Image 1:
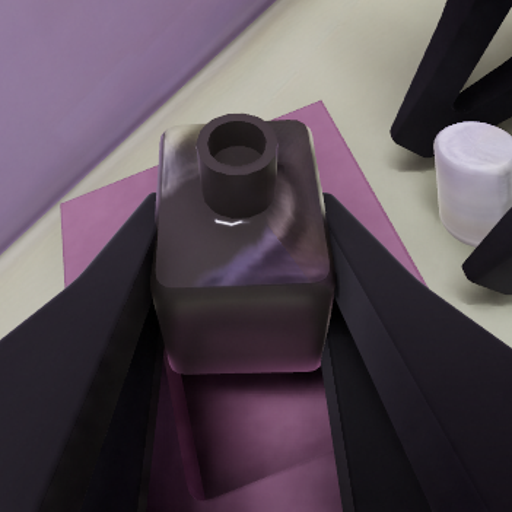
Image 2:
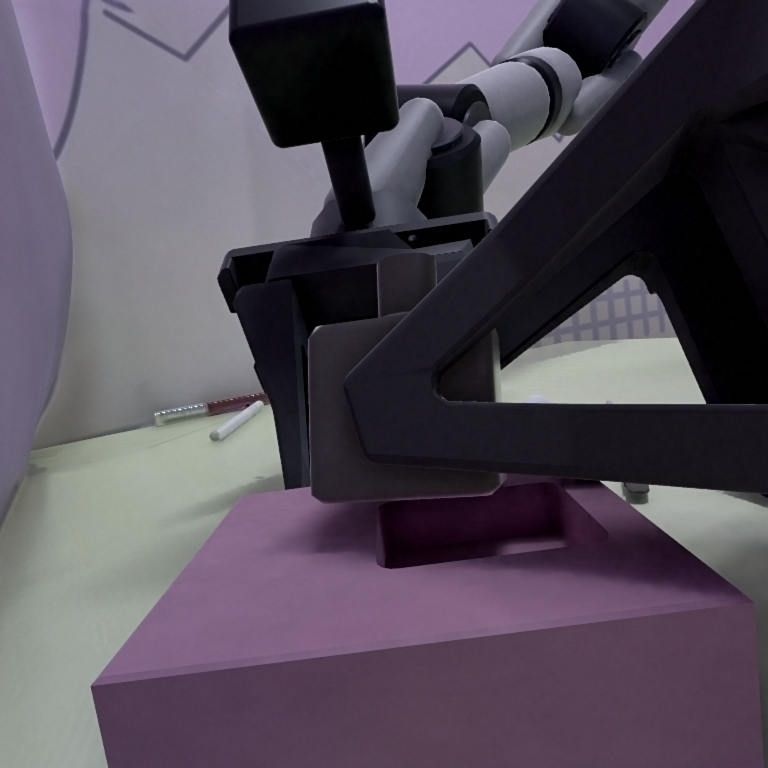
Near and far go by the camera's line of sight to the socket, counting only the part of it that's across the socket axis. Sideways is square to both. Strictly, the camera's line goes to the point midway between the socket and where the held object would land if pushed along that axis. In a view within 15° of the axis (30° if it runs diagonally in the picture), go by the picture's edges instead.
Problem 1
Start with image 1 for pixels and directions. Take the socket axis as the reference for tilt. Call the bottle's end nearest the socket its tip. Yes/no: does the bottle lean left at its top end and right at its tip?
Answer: no
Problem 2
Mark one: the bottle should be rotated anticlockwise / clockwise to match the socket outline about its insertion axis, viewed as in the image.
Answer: anticlockwise
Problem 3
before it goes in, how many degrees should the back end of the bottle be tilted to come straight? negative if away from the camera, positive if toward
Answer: -7°
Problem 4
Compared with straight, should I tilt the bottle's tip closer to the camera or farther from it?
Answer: Closer to the camera.
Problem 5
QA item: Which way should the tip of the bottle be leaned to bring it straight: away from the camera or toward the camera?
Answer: The tip should be leaned 7° toward the camera.
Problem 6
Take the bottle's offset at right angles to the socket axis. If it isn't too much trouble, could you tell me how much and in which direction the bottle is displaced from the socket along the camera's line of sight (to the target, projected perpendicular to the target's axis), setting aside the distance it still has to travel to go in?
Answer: 9.4 mm away from the camera
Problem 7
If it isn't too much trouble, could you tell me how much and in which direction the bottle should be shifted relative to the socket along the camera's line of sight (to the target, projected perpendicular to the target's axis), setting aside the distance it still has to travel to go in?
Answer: 9.4 mm toward the camera
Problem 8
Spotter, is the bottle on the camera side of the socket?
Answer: No
